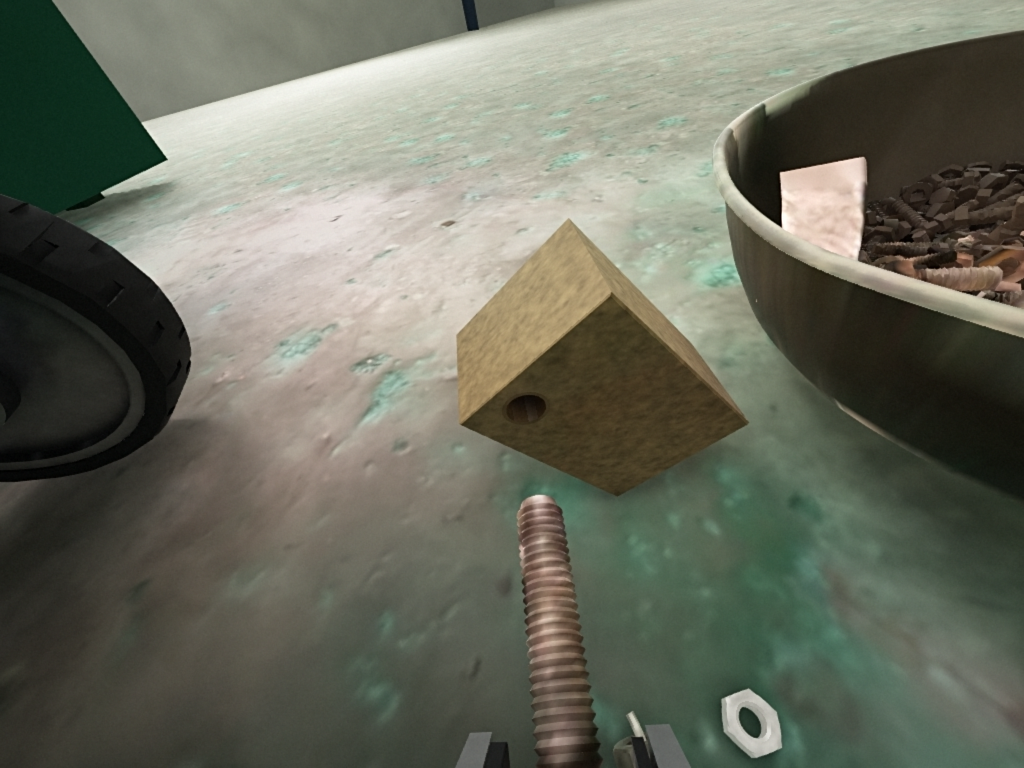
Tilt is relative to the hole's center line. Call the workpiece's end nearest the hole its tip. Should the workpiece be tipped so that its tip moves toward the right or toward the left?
Its tip should move toward the left.
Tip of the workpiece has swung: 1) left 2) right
2
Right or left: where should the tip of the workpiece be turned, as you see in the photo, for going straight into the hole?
left
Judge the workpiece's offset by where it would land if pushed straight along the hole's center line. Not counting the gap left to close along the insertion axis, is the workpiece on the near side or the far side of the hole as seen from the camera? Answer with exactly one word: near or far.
far
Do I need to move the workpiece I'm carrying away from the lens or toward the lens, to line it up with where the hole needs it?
I need to move it toward the lens.
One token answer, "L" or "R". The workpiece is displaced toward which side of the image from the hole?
L
